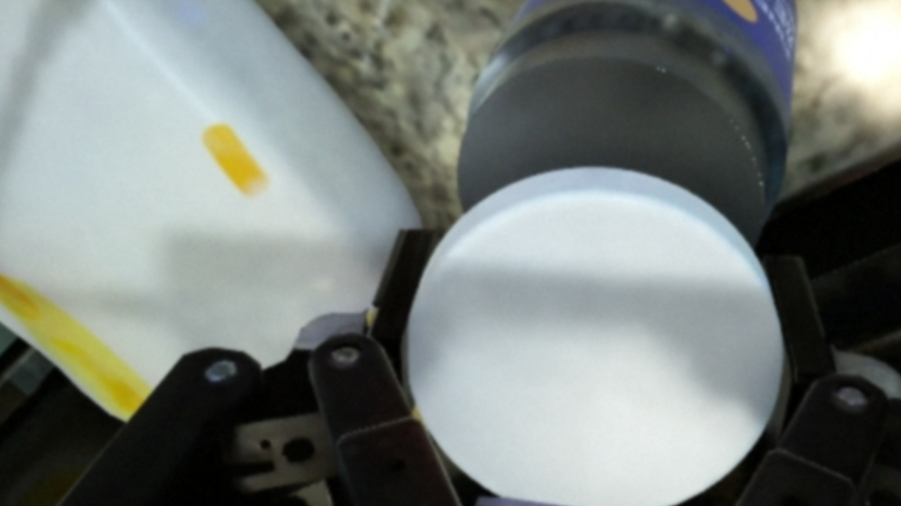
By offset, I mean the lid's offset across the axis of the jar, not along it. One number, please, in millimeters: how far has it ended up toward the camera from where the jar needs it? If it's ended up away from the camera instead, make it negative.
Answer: -17.1 mm
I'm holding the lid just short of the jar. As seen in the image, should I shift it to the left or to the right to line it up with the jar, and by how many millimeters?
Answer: To the left, 4.5 mm
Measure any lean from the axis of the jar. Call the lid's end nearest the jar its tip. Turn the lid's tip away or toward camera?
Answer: toward
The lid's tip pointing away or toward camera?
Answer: away
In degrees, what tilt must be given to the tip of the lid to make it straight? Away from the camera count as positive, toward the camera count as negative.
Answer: -15°
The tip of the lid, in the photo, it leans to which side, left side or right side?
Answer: left
